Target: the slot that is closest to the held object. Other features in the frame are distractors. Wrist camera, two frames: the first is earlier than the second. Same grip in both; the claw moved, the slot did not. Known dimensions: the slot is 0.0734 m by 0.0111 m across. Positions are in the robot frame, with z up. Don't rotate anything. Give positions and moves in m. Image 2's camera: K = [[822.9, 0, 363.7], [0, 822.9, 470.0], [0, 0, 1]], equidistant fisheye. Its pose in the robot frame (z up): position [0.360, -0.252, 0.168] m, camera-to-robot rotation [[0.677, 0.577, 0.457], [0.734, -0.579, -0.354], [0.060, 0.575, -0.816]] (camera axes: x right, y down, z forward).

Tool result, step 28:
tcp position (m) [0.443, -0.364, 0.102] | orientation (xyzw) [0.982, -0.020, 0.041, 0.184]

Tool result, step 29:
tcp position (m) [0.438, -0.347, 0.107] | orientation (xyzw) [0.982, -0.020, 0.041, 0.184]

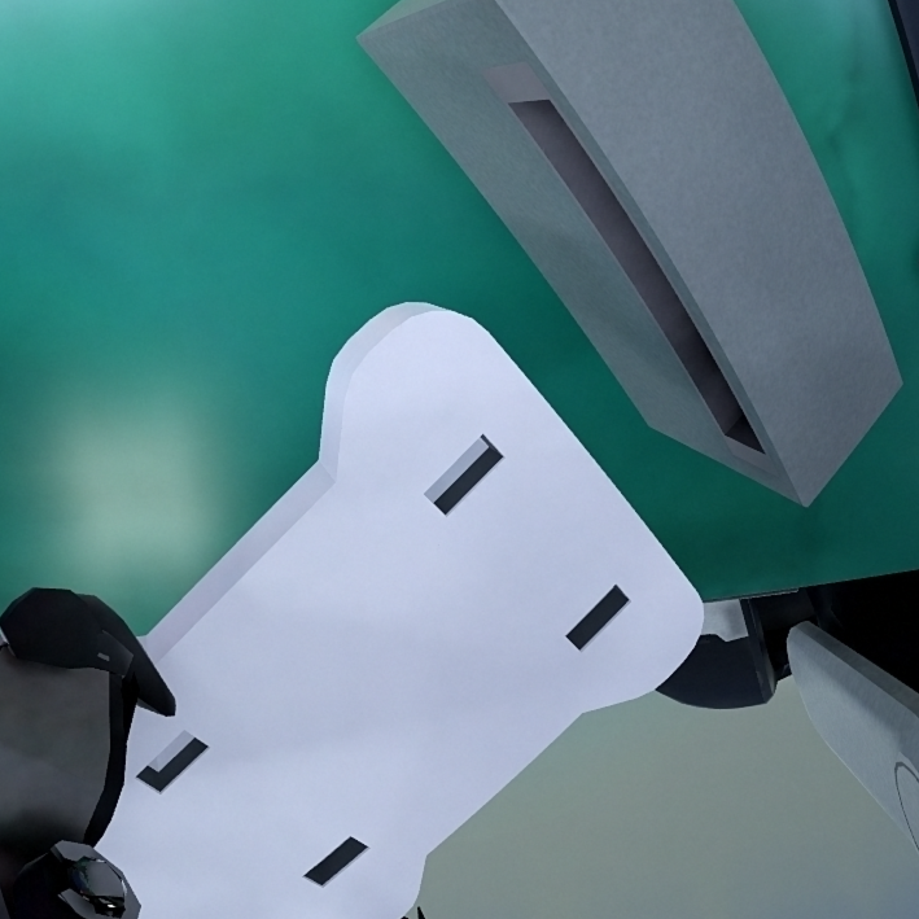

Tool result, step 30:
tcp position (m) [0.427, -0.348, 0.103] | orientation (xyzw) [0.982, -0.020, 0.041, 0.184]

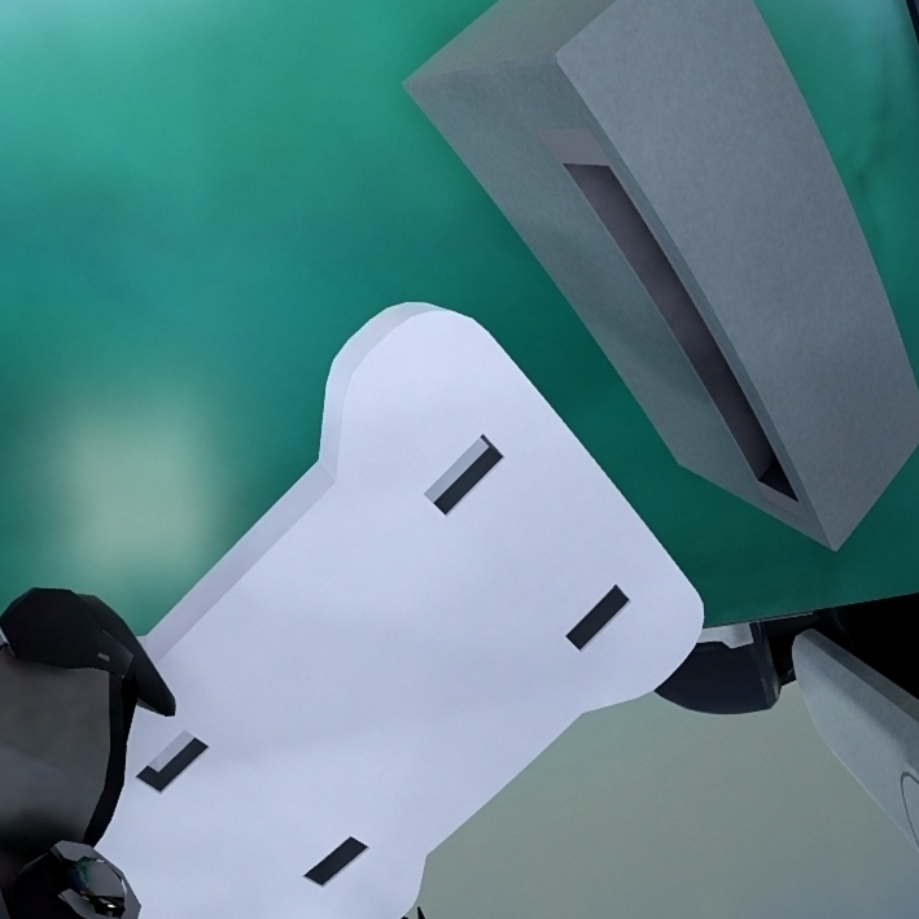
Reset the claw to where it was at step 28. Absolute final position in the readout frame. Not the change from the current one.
[0.443, -0.364, 0.102]

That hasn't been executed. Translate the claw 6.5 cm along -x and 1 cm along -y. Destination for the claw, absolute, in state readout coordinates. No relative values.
[0.362, -0.358, 0.103]

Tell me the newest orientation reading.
[0.982, -0.020, 0.041, 0.184]
